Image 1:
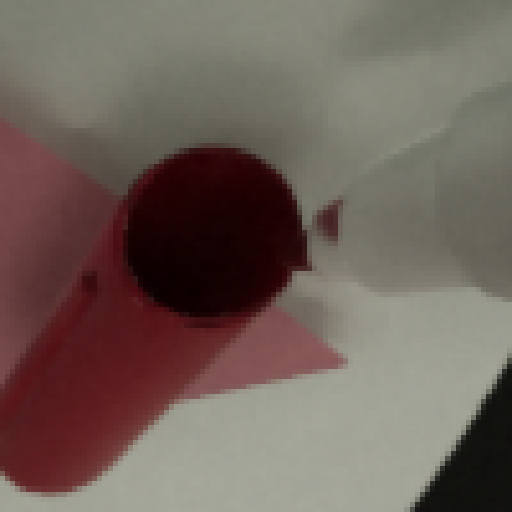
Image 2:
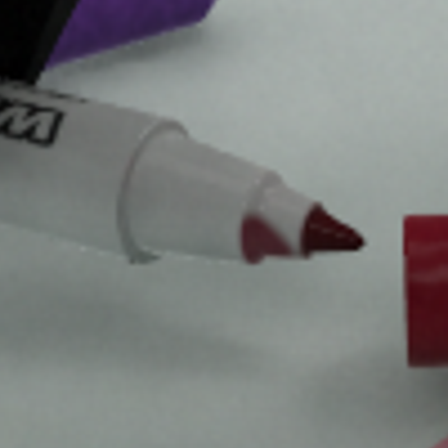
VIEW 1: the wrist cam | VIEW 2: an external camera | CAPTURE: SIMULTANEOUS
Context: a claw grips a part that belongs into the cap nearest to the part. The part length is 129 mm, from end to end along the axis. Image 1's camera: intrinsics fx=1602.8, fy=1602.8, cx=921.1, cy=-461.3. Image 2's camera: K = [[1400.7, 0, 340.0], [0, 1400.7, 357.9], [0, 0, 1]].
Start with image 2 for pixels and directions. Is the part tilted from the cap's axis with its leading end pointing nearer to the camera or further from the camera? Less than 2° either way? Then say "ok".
Nearer
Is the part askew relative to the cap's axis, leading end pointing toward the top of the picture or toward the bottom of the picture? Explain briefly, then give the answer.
Leading end at [366, 244]
30 mm back along its center line: [121, 182]
If it were straight, that would be at [79, 252]
The difference has a component of 73.1 px toward the top of the picture
At about 9.34 px/mm, that's 73.1 / 9.34 = 7.8 mm
Its back end leans asin(7.8 / 30) = 15° that way, so its leading end points toward the bottom of the picture
Answer: Down
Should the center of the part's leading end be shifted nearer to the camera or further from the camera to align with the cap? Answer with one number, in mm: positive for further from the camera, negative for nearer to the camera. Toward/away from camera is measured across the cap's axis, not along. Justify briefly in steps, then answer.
Image 2: leading end at [366, 244], cap at [405, 292]
Image 1: leading end at [281, 259], cap at [212, 232]
Let g be the gap along the axis, d the offset away from image 2's camera, and s the offset downward in image 2
s ≈ -5.0 mm
In image 2 it looks 3.9 mm out along the axis: 1.0 g - 0.01 d = 3.9
In image 1 it looks 1.4 mm out along the axis: 0.46 g + 0.71 d + 0.54 s = 1.4
Solving: g = 3.9 mm, d = 3.2 mm
Answer: -3.2
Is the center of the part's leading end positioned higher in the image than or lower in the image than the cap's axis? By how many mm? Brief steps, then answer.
Leading end at [366, 244], cap at [405, 292]
Gap along the axis ≈ 3.9 mm
Pushed straight in, it lands at [404, 243]
Its miss has a component of 48.7 px toward the top of the picture
Scale that way ≈ 9.83 px/mm
Offset = 48.7 / 9.83 = 5.0 mm
Answer: Higher, 5.0 mm
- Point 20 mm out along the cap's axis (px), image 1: [298, 126]
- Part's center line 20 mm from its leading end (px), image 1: [460, 205]
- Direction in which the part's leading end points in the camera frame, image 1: [-0.86, 0.38, 0.36]
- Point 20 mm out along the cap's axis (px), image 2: [208, 297]
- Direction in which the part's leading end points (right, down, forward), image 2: [0.90, 0.26, -0.35]
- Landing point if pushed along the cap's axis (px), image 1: [264, 278]
